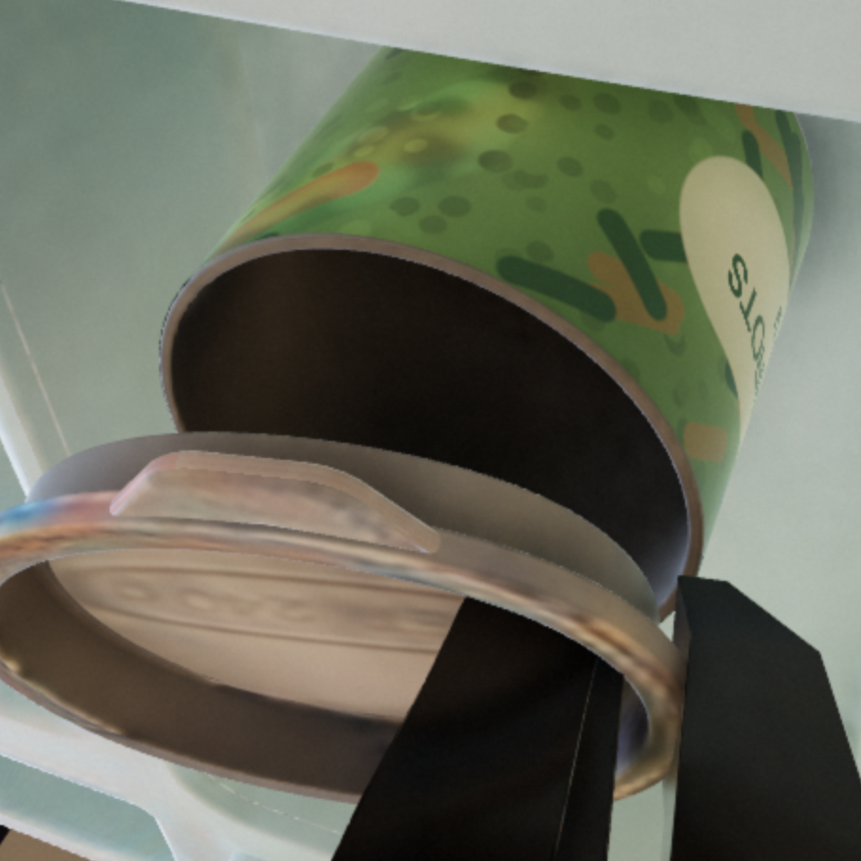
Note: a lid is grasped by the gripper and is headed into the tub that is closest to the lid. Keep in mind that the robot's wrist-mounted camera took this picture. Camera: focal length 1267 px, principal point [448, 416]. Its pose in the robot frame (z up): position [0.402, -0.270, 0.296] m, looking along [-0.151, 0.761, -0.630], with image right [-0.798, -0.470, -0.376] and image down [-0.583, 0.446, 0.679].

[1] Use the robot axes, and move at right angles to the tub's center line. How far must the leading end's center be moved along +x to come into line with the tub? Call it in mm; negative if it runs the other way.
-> -2.6
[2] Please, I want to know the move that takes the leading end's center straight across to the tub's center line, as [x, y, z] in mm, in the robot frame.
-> [-2.6, 8.8, 0.0]
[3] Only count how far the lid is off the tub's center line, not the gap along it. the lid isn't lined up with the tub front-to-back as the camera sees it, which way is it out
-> forward, toward the camera
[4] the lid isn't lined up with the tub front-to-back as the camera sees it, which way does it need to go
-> back, away from the camera
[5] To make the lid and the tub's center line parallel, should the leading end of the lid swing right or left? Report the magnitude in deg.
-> Right, 16°
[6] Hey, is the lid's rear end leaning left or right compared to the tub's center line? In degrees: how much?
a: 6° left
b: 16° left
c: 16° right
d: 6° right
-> c
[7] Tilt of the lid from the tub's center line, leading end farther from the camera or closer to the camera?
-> Closer
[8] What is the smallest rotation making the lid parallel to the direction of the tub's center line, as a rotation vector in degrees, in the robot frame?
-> [2, 16, 0]
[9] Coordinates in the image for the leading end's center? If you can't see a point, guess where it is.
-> [339, 593]
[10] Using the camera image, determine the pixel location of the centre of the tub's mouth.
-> [416, 474]
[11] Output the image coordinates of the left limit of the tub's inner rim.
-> [172, 338]
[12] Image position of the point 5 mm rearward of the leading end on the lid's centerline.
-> [328, 644]
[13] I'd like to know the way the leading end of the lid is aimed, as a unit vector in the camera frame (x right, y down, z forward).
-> [0.15, -0.83, 0.54]
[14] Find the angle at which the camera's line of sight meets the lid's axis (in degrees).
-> 66°
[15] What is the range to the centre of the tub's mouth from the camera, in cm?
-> 13.5 cm
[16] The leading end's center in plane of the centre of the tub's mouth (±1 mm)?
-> No
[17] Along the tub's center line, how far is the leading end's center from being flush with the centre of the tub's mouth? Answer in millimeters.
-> 22.3 mm
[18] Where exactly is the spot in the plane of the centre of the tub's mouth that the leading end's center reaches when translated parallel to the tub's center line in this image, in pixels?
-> [434, 423]
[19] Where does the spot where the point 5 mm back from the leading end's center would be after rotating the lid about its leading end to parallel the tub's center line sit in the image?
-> [314, 637]
